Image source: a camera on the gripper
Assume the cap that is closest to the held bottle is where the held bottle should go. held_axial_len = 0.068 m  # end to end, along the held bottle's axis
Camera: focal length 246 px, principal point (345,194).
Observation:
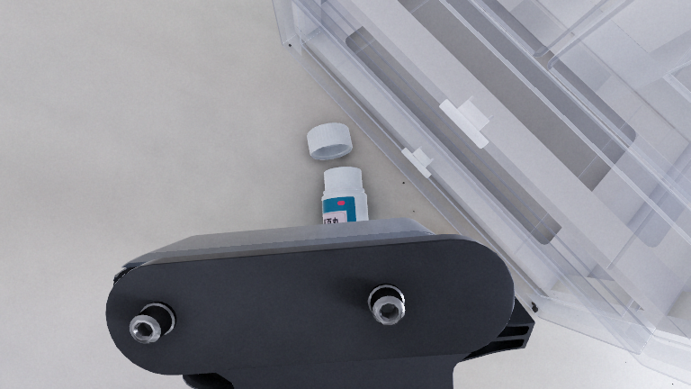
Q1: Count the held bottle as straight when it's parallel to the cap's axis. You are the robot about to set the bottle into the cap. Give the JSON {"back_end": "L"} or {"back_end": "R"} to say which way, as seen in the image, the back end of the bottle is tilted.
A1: {"back_end": "L"}
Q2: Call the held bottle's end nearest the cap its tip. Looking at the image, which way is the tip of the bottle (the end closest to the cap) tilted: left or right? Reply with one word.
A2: right
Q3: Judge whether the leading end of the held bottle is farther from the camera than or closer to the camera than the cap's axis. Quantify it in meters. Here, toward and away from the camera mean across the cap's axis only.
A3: Hard to tell from this view: somewhere between 0.0010 m closer and 0.0100 m farther. I'd look again from closer, or from another side.
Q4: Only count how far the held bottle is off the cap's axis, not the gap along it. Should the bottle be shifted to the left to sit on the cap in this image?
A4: Yes
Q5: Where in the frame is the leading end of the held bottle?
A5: (342,172)
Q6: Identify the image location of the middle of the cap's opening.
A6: (331,152)
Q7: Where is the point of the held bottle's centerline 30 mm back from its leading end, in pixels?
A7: (344,208)
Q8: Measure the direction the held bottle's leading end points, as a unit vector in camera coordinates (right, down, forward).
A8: [-0.07, -0.98, 0.17]
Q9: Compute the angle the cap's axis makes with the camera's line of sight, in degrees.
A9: 71 degrees
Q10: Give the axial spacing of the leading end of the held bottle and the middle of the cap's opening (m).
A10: 0.0180 m
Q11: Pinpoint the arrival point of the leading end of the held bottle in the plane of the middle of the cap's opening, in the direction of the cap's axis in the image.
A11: (338,151)
